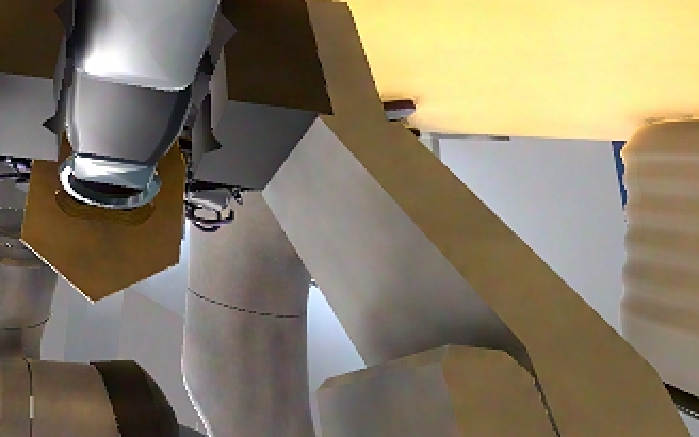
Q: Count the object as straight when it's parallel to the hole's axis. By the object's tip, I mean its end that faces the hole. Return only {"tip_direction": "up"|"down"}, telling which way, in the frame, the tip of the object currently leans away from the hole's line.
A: {"tip_direction": "down"}
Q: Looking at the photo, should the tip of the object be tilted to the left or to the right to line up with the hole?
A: To the right.
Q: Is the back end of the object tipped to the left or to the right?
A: right
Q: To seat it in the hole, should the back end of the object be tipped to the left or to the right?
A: left
